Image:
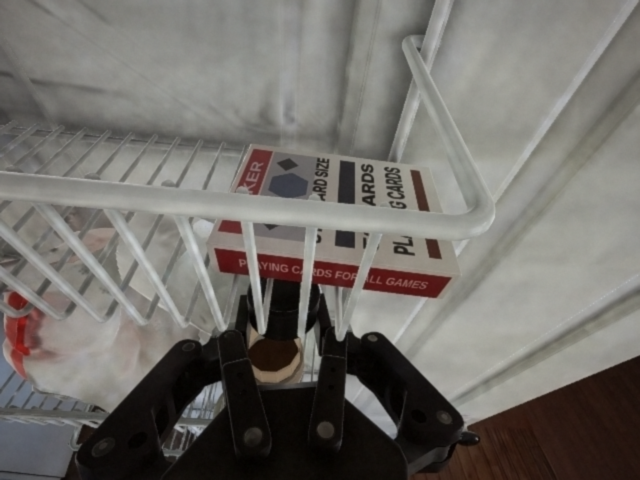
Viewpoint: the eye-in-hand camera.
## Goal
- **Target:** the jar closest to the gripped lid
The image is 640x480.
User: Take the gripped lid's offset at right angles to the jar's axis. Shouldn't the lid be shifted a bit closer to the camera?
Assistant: Yes
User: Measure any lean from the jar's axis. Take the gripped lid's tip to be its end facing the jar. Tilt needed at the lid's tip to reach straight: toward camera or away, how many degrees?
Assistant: Away, 11°
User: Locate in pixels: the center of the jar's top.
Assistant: [272, 344]
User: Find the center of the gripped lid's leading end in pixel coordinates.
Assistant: [283, 311]
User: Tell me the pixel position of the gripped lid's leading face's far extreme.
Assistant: [282, 286]
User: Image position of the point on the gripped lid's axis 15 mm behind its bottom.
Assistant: [284, 295]
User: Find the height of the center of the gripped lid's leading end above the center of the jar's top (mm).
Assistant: 15.8
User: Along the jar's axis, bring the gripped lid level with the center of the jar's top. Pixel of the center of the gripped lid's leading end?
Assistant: [283, 323]
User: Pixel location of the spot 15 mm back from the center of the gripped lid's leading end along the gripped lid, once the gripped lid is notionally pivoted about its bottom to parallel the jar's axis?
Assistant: [283, 299]
